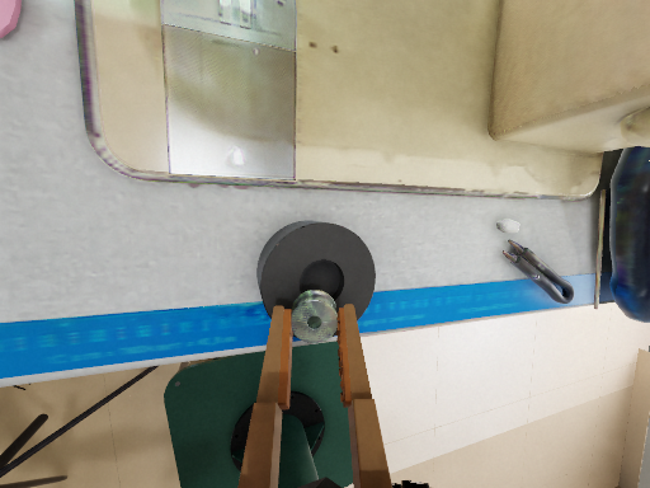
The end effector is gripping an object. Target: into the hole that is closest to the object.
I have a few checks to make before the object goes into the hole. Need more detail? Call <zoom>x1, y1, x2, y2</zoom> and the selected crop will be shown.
<zoom>240, 260, 370, 390</zoom>
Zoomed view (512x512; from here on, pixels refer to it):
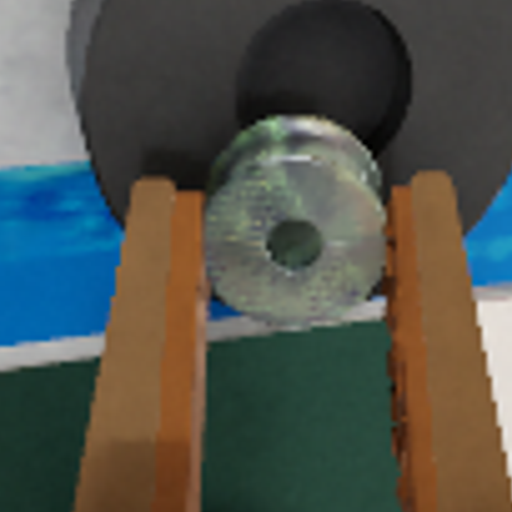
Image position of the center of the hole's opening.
(325, 88)
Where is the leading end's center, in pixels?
(294, 195)
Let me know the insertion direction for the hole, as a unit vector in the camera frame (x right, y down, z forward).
[-0.31, -0.12, 0.94]
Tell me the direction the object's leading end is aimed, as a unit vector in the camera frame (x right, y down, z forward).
[-0.04, -0.25, 0.97]
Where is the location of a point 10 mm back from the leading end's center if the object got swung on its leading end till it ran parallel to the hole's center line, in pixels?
(319, 228)
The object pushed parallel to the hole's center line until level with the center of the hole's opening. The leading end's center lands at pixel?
(258, 148)
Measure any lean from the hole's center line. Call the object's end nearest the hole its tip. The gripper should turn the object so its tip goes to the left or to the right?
So the tip goes to the left.
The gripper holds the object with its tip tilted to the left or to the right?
The tip is tilted to the right.
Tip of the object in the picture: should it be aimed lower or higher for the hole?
lower
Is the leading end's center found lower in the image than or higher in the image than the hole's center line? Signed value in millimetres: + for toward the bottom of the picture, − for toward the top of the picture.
7
